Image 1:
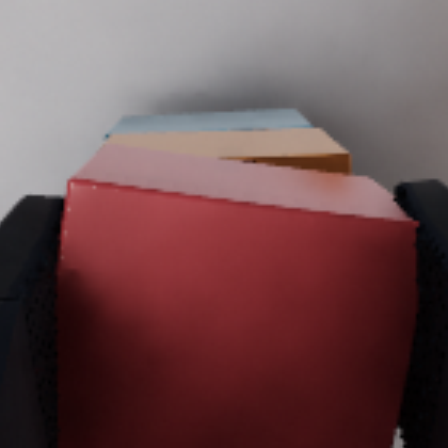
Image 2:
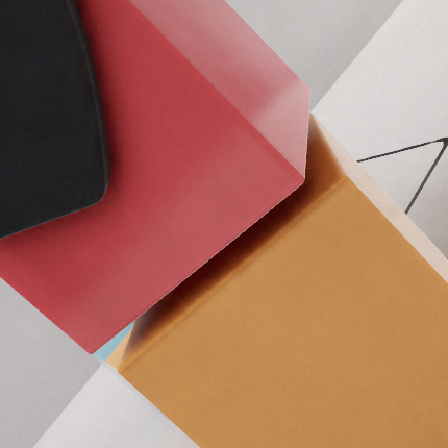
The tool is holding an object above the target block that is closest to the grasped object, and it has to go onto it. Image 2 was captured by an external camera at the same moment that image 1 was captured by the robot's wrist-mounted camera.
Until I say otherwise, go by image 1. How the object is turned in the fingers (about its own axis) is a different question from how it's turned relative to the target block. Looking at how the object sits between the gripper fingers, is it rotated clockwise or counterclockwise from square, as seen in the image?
Clockwise

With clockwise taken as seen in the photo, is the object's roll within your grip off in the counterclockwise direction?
No

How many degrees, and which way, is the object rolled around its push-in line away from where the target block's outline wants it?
10° clockwise.

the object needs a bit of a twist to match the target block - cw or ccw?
ccw
